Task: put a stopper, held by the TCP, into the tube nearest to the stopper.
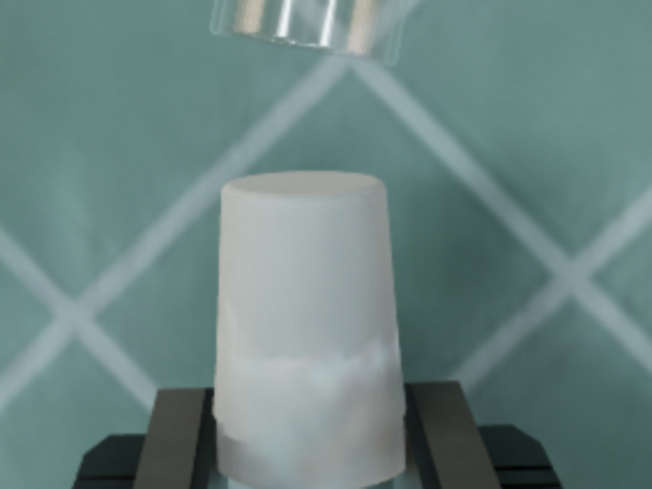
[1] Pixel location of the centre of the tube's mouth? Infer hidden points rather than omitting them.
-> (302, 48)
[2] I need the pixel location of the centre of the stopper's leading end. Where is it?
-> (303, 181)
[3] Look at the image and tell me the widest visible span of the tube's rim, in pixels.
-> 173 px
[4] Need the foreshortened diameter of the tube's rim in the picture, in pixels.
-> 3 px
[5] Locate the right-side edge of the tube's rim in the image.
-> (387, 63)
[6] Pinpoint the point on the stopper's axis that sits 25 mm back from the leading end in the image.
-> (309, 430)
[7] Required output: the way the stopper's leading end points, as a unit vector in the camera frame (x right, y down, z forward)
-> [-0.04, -0.99, -0.13]
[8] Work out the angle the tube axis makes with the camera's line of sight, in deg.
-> 90 degrees
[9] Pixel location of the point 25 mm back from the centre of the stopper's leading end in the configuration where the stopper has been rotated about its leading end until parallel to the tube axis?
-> (256, 430)
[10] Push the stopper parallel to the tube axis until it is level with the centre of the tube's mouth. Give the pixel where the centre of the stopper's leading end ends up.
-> (327, 52)
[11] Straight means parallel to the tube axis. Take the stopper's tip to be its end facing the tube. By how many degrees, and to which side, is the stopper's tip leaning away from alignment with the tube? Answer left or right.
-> 12 degrees, left
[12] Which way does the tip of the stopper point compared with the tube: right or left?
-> Left
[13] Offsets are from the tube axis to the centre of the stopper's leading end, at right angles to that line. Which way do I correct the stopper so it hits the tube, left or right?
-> left
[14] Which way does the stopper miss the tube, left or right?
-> right
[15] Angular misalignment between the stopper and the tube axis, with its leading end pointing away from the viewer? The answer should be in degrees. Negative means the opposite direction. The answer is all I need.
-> -4
